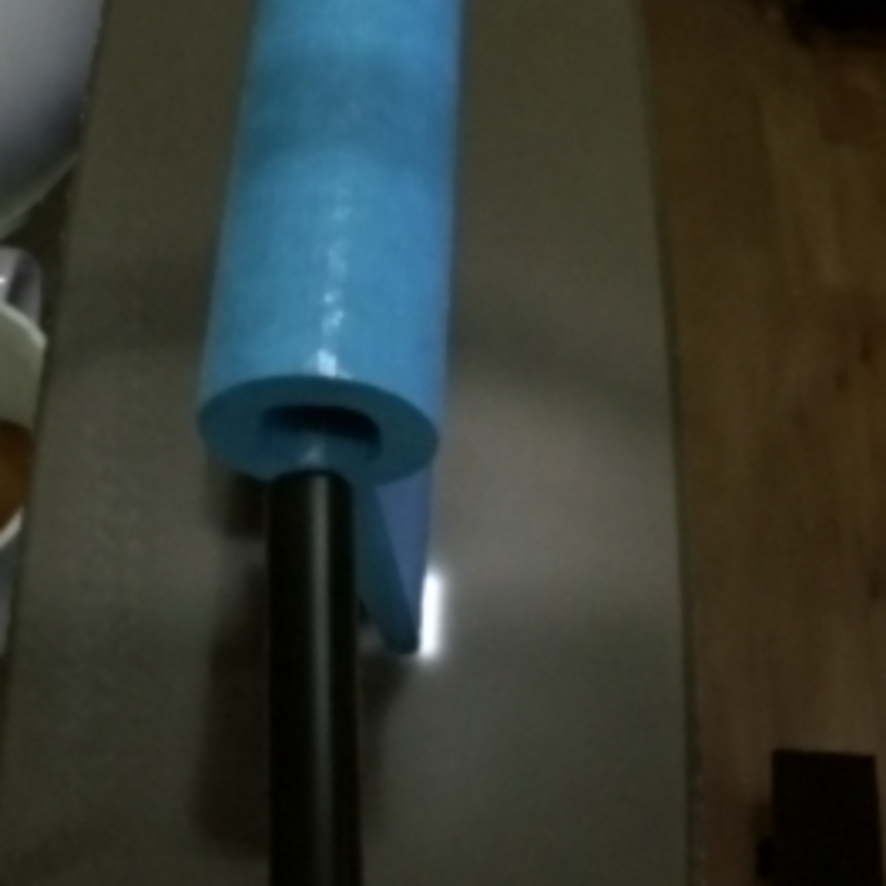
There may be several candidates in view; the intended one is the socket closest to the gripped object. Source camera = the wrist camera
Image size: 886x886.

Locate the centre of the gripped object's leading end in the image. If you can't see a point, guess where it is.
(309, 482)

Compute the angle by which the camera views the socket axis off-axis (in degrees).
61.5 degrees

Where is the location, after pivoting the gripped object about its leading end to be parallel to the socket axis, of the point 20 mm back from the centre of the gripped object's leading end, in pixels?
(289, 695)

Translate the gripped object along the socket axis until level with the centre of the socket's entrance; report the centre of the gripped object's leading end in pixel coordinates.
(316, 412)

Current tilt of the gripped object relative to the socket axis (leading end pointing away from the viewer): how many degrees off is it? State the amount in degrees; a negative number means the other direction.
0.6

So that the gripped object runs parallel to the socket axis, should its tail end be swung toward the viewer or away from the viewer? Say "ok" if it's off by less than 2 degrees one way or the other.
ok

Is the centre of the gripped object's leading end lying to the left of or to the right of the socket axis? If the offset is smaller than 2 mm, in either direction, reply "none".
none

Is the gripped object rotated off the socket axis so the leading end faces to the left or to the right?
left

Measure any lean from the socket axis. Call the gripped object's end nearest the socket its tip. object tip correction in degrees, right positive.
5.8

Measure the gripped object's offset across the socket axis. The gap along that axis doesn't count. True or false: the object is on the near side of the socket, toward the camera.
True

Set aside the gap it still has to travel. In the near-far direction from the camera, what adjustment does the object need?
Move it farther from the camera.
